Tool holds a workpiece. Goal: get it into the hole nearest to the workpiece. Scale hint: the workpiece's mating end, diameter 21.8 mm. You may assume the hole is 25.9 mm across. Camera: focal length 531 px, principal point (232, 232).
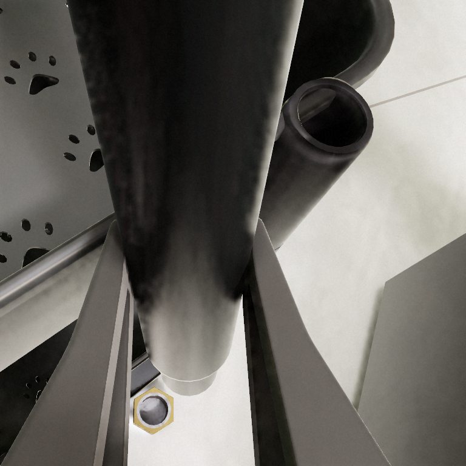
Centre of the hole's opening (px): (153, 410)
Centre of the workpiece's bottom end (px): (189, 368)
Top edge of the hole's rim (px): (154, 395)
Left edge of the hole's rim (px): (139, 409)
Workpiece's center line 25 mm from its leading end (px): (188, 346)
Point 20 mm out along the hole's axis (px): (155, 408)
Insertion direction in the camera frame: [-0.19, 0.36, 0.92]
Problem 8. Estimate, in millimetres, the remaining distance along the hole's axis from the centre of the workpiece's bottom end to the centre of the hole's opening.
Hard to tell when looking along the axis: about 302 to 355 mm. A side view would help.
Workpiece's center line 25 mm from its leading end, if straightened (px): (197, 358)
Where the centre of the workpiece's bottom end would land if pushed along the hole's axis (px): (151, 410)
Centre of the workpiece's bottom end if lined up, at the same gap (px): (194, 368)
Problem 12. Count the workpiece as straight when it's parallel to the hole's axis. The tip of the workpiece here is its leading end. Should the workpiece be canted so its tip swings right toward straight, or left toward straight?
Left
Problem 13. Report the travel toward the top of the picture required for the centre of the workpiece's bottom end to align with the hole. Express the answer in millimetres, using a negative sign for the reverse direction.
0
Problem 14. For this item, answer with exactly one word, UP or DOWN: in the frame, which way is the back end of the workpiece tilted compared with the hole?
UP
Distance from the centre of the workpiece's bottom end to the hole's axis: 2 mm
